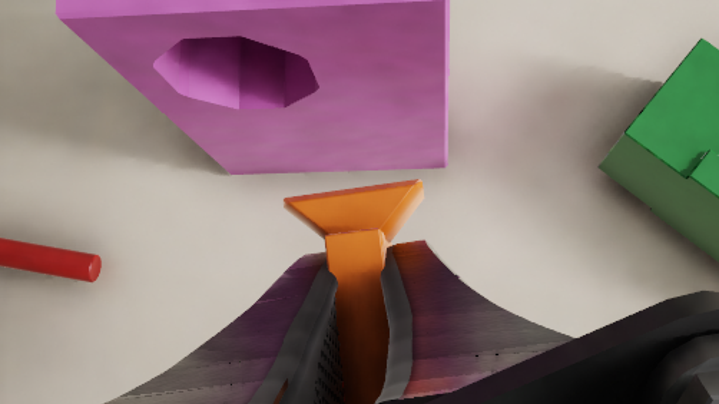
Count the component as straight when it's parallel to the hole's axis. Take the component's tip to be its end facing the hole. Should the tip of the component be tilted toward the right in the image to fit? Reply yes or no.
yes
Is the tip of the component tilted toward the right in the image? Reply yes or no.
no
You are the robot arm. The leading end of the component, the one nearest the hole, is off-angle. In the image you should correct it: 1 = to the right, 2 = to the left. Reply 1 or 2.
1
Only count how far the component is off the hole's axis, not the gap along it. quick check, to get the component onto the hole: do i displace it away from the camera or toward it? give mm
away from the camera, 9.2 mm
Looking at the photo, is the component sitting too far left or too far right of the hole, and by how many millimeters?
Too far right, 16.9 mm
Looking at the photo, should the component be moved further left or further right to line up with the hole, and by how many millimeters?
Further left, 16.9 mm
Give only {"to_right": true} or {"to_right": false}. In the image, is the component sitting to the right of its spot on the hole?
{"to_right": true}
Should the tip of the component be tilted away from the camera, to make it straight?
Yes
